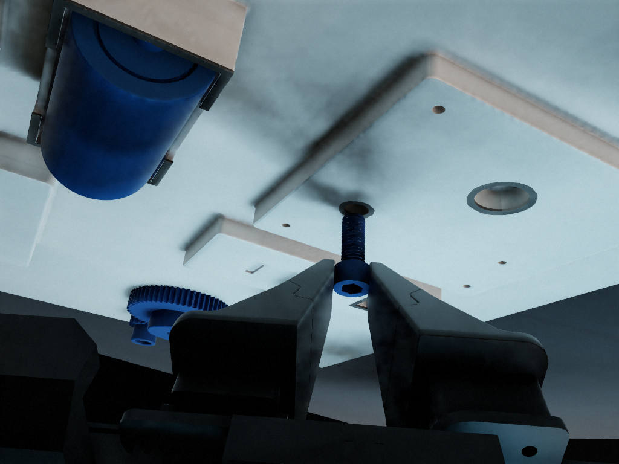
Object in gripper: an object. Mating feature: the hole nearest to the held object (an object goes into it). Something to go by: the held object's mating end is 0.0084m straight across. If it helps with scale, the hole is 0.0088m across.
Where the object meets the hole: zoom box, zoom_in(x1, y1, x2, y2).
zoom_in(300, 170, 430, 300)
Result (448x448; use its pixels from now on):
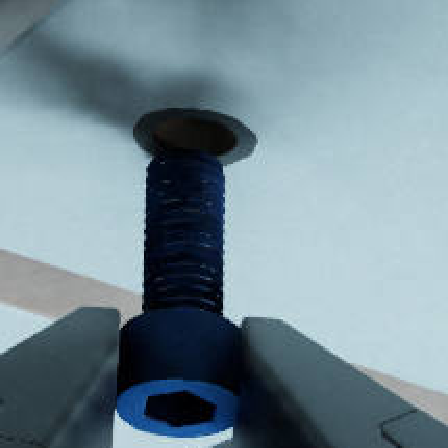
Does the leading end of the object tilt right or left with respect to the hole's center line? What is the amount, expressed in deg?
left, 3°
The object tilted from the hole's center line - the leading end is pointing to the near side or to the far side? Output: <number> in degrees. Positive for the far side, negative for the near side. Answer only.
7
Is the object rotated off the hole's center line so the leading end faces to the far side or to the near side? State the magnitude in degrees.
far side, 7°
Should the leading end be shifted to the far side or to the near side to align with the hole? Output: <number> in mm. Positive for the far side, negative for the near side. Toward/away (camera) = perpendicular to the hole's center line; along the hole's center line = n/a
-3.9
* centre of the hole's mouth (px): [194, 138]
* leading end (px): [185, 170]
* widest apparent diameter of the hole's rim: 86 px
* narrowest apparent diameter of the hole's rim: 39 px
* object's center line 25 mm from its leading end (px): [179, 382]
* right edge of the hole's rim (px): [237, 142]
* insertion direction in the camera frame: [0.11, -0.90, 0.42]
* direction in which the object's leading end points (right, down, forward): [0.06, -0.84, 0.53]
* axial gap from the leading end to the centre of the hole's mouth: 1.8 mm
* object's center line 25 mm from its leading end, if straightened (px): [165, 394]
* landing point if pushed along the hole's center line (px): [187, 154]
